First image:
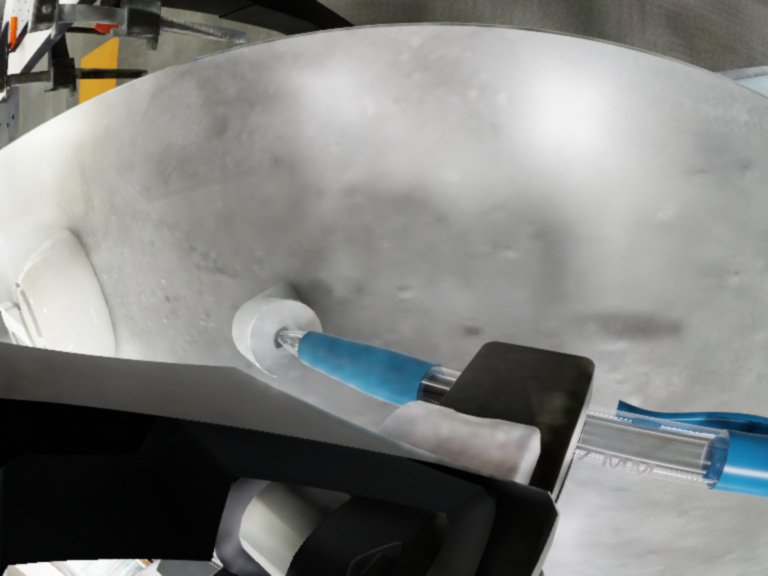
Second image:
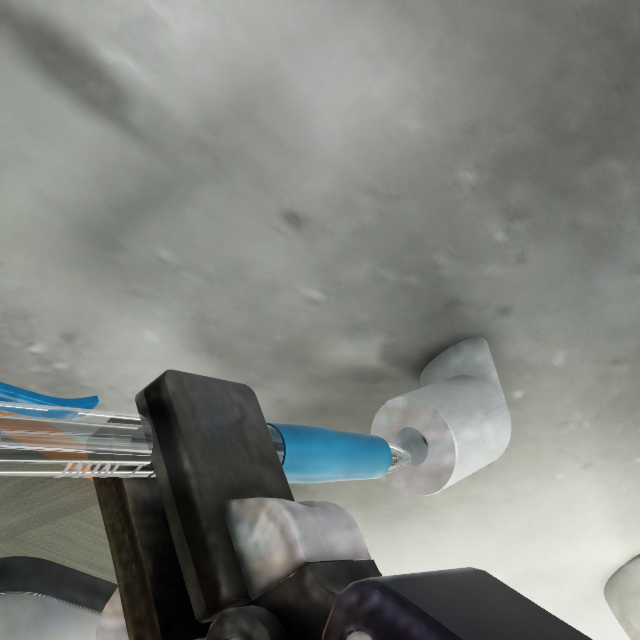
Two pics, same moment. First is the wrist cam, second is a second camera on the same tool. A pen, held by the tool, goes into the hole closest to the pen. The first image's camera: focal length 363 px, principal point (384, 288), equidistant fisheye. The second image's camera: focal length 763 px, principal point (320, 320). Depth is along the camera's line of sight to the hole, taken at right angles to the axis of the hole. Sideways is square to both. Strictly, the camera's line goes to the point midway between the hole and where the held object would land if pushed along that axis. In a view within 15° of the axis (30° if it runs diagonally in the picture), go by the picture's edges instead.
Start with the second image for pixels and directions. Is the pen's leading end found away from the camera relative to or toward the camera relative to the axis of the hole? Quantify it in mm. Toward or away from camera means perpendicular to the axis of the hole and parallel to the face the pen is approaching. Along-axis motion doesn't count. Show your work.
The second image: leading end at (405, 458), hole at (411, 446)
The first image: leading end at (282, 336), hole at (287, 339)
Let g be the gap along the axis, d the offset away from the second image's camera, and s the offset downward in the second image
s ≈ 2.0 mm
In the second image it looks 2.7 mm out along the axis: 0.6 g + 0.8 d - 0.01 s = 2.7
In the first image it looks -1.9 mm out along the axis: 0.35 g - 0.59 d - 0.72 s = -1.9
Solving: g = 2.0 mm, d = 1.9 mm
So: away, 1.9 mm

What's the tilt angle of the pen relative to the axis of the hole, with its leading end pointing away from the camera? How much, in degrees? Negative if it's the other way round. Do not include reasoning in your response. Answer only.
11

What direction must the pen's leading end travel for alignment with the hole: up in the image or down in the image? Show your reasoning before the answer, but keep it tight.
Leading end at (405, 458), hole at (411, 446)
Gap along the axis ≈ 2.0 mm
Pushed straight in, it lands at (409, 456)
Its miss has a component of 8.4 px down in the image
Scale that way ≈ 4.12 px/mm
Offset = 8.4 / 4.12 = 2.0 mm
So: up

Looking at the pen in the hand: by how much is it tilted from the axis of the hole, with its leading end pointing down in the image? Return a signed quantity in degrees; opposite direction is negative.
13
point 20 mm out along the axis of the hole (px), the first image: (312, 348)
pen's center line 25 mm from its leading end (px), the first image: (336, 357)
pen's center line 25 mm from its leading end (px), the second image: (348, 455)
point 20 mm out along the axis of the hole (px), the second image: (363, 468)
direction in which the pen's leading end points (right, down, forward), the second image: [0.59, 0.17, 0.79]
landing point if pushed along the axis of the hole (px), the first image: (280, 335)
